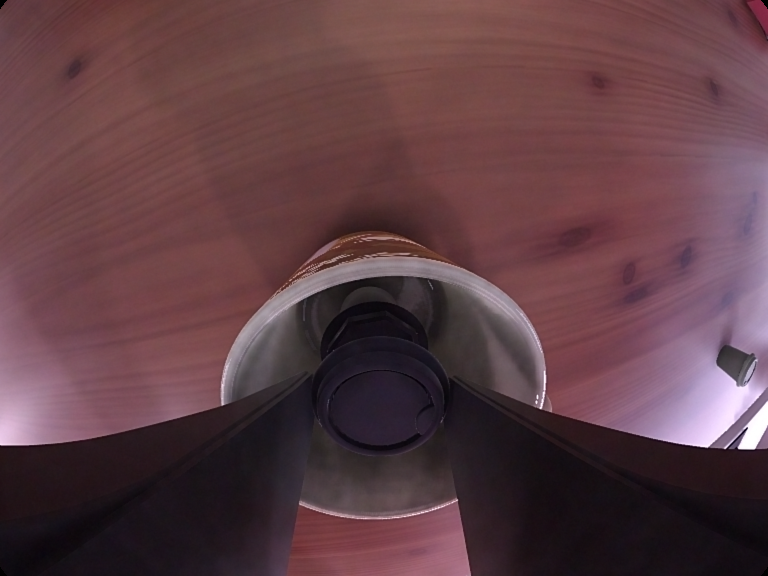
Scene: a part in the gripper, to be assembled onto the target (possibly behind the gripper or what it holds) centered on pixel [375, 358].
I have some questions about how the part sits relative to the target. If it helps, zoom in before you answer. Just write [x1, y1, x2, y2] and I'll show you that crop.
[310, 280, 520, 490]
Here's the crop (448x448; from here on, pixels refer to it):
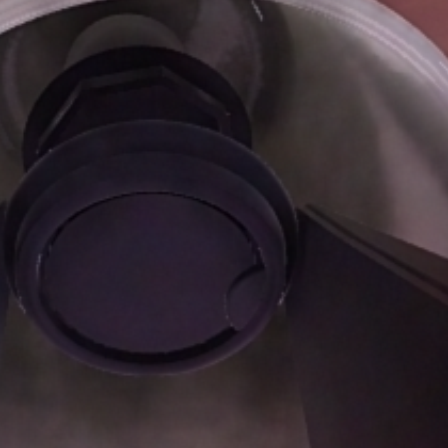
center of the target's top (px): (139, 168)
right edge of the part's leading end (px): (297, 232)
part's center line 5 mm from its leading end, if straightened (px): (153, 275)
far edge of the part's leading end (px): (165, 351)
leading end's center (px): (150, 250)
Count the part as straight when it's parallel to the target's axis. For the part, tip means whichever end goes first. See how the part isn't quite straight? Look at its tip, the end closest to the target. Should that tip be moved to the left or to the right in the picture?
Left
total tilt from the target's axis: 4°
